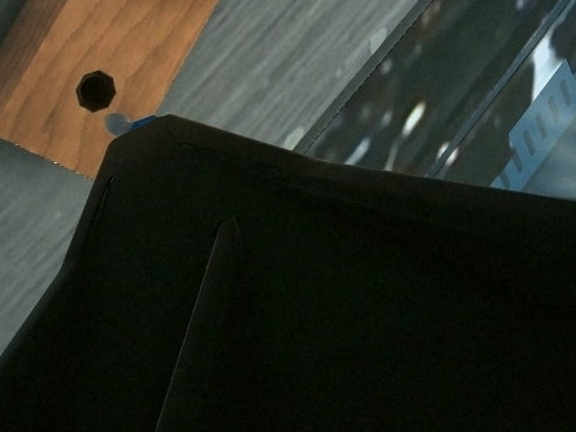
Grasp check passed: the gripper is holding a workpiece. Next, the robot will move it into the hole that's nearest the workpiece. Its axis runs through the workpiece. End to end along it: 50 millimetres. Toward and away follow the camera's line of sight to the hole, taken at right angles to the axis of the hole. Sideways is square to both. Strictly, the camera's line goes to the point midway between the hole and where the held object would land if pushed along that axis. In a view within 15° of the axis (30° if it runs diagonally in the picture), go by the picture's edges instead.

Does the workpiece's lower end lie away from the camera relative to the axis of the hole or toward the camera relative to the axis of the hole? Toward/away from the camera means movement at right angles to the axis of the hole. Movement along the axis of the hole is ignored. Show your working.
Leading end at [107, 118], hole at [96, 91]
Gap along the axis ≈ 13.9 mm
Pushed straight in, it lands at [82, 102]
Its miss has a component of 6.5 px toward the camera
Scale that way ≈ 4.19 px/mm
Offset = 6.5 / 4.19 = 1.6 mm
Final answer: Toward
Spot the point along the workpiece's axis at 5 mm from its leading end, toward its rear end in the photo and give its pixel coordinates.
[118, 124]
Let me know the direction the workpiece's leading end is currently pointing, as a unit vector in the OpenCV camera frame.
[-0.53, -0.23, 0.82]
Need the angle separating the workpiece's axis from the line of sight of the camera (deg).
28 degrees
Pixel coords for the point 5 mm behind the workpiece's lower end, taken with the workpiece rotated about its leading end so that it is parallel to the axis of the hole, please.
[117, 124]
